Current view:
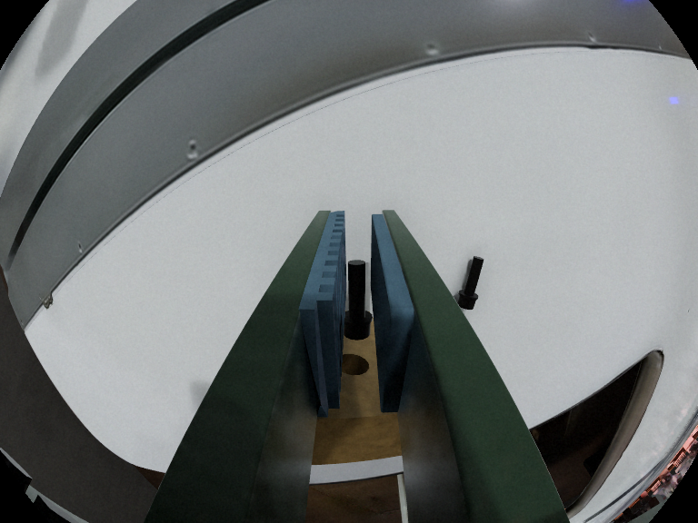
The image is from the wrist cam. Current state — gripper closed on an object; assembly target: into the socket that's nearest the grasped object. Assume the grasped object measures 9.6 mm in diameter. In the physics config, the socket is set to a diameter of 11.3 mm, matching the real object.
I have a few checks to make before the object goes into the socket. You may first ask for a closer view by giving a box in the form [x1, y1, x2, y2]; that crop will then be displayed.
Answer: [300, 220, 480, 400]
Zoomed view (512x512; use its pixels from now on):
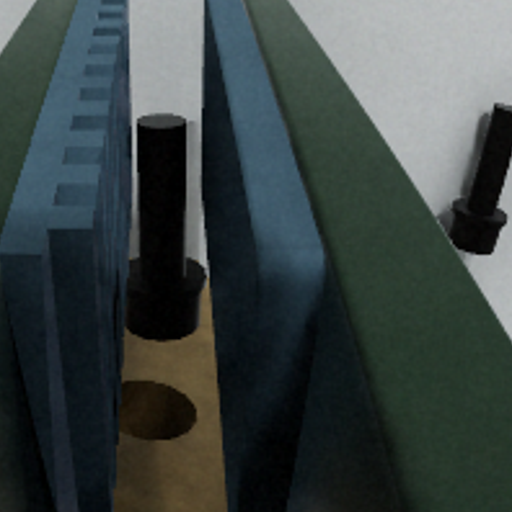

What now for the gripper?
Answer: Swing the object's rear end 9 deg right, pivoting on its leading end. Shift the object 2.5 mm closer to the camera. Then slide it straight in.

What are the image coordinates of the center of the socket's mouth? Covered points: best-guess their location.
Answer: (148, 408)

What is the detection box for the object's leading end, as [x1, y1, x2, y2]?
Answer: [124, 302, 200, 341]

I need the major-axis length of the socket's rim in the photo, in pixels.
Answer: 98

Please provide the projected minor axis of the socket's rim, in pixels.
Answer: 59

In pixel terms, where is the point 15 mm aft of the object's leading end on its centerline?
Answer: (161, 195)

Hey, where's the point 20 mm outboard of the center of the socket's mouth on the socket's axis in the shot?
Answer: (177, 255)

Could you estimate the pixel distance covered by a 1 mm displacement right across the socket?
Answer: 8.9

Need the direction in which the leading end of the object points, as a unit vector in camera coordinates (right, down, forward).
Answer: [0.01, 0.96, 0.28]

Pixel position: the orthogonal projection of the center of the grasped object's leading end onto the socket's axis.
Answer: (162, 333)
